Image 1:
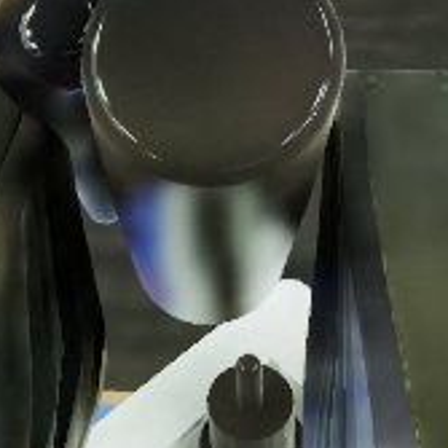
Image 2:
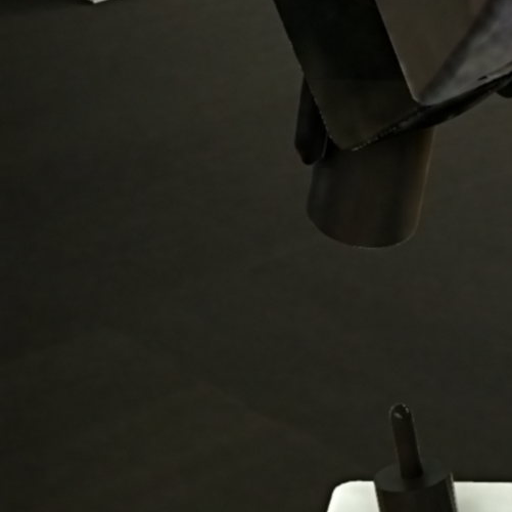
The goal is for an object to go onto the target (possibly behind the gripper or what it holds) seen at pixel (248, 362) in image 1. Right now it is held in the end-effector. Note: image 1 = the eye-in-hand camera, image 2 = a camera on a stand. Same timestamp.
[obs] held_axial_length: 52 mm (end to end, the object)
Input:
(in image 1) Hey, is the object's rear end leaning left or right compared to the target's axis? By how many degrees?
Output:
1 degree right
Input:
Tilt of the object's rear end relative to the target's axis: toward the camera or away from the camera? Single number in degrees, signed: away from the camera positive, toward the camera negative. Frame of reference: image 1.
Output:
-13
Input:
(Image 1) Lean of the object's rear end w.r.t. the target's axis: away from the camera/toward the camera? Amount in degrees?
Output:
13 degrees toward
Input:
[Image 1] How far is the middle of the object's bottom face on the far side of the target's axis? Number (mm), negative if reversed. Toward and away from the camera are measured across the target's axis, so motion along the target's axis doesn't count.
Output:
1.7
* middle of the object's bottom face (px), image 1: [209, 250]
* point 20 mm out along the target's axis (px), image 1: [254, 290]
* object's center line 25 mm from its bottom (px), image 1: [208, 184]
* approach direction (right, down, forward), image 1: [0.05, 0.36, 0.93]
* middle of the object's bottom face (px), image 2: [361, 216]
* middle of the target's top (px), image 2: [400, 406]
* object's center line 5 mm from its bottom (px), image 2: [368, 179]
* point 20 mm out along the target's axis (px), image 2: [398, 248]
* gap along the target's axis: 24.5 mm
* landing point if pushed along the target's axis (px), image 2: [365, 412]
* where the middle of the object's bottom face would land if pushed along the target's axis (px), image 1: [210, 345]
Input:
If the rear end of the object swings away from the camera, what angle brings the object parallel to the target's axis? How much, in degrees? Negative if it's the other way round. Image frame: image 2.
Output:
9
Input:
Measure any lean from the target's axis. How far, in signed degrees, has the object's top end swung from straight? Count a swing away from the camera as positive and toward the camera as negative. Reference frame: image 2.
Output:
-9°
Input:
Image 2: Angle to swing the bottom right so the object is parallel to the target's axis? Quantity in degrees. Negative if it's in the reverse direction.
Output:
9
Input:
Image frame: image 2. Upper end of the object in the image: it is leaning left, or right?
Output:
right
